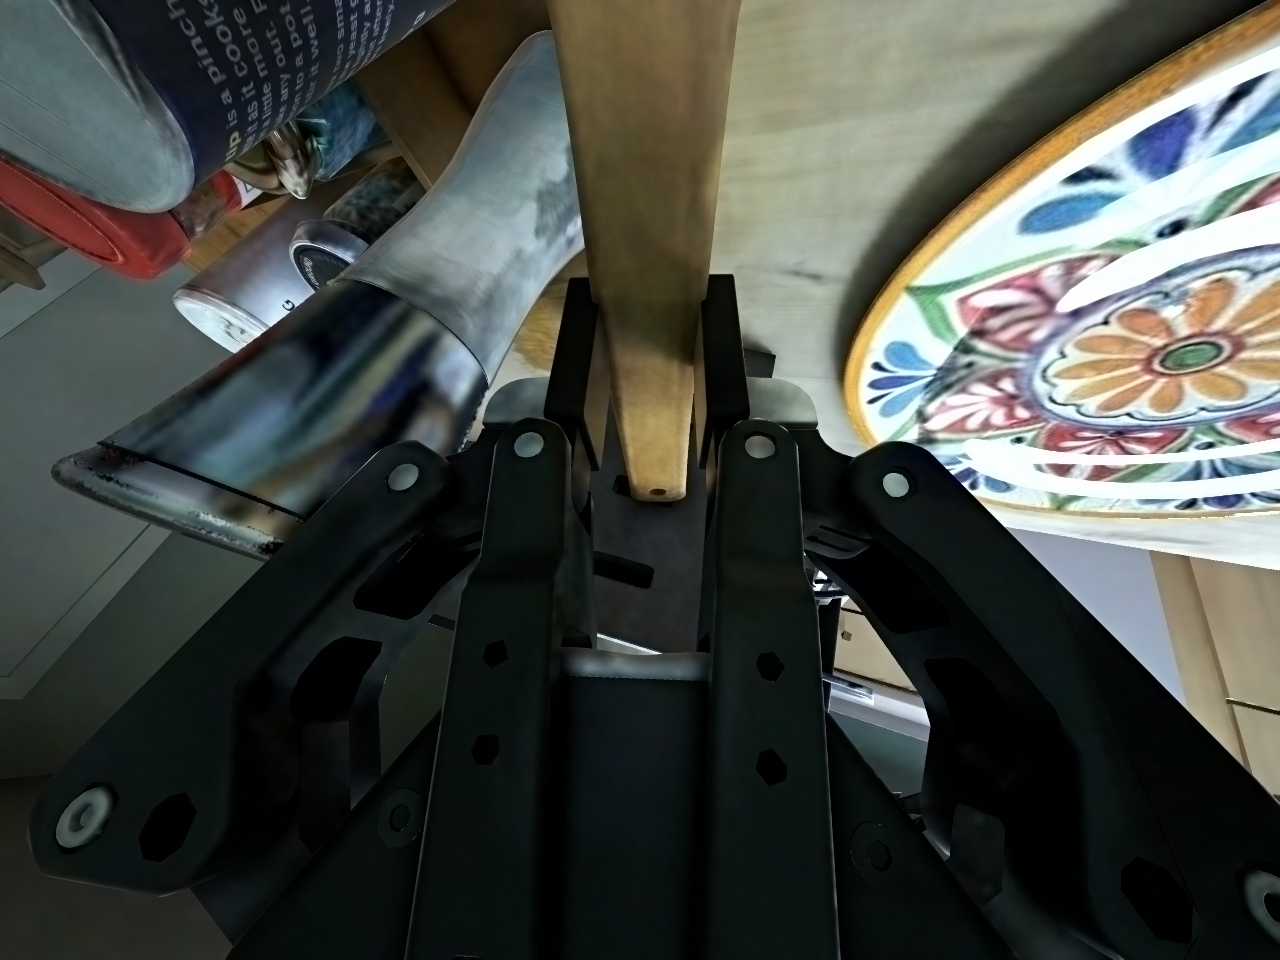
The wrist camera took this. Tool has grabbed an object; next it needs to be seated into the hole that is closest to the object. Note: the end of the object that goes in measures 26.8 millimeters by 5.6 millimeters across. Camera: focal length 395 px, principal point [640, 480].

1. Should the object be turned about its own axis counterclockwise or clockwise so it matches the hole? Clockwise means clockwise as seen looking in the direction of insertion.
Clockwise
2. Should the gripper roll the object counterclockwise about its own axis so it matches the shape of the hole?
No
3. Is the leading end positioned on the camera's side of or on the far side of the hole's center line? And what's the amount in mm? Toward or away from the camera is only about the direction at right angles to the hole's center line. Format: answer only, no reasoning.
4 mm to the camera's side
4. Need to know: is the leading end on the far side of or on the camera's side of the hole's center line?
Camera's side
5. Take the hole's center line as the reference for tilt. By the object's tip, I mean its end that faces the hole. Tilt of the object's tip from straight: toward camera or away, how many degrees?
Away, 4°
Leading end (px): [658, 496]
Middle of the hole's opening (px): [643, 490]
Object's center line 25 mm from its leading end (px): [657, 478]
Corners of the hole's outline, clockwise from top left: [617, 473], [676, 489], [671, 508], [610, 492]
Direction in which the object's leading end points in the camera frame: [0.05, 0.37, 0.93]
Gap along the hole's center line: 2 mm
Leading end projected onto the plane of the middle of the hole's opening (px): [658, 498]
